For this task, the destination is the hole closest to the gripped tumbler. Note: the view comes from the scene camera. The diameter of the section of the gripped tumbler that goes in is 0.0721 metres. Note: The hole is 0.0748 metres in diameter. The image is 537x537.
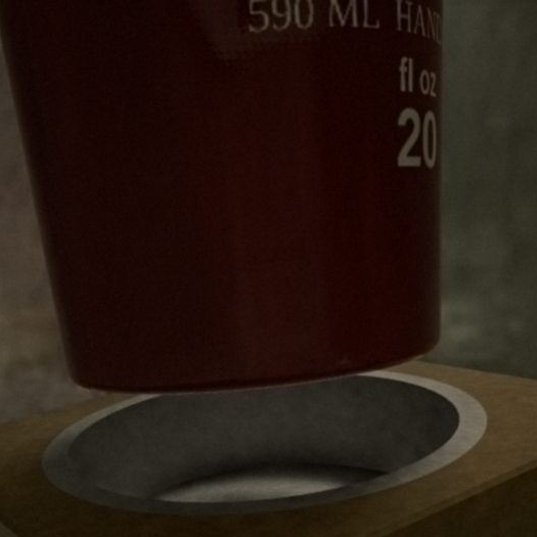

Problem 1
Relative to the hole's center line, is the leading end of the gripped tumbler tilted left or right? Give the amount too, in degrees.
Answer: Left, 1 degree
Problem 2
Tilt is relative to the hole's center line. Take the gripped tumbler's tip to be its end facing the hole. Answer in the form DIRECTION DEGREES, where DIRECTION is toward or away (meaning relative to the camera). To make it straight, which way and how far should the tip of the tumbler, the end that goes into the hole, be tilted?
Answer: away 6
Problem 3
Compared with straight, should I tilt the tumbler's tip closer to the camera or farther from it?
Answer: Farther from the camera.
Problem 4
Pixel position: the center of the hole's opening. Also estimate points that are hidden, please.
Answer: [258, 424]
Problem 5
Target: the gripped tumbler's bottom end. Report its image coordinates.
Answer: [251, 361]
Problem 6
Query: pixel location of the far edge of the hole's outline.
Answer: [253, 377]
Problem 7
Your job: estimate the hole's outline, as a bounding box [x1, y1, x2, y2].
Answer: [68, 373, 459, 502]
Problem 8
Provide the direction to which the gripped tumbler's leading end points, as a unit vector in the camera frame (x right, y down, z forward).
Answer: [0.11, 0.98, 0.16]
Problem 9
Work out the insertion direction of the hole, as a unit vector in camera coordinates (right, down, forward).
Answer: [0.12, 0.96, 0.26]
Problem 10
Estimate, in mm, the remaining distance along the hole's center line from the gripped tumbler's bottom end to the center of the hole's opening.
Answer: 12.8 mm
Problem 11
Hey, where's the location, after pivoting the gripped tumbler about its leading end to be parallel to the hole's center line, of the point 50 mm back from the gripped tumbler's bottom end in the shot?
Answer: [221, 85]
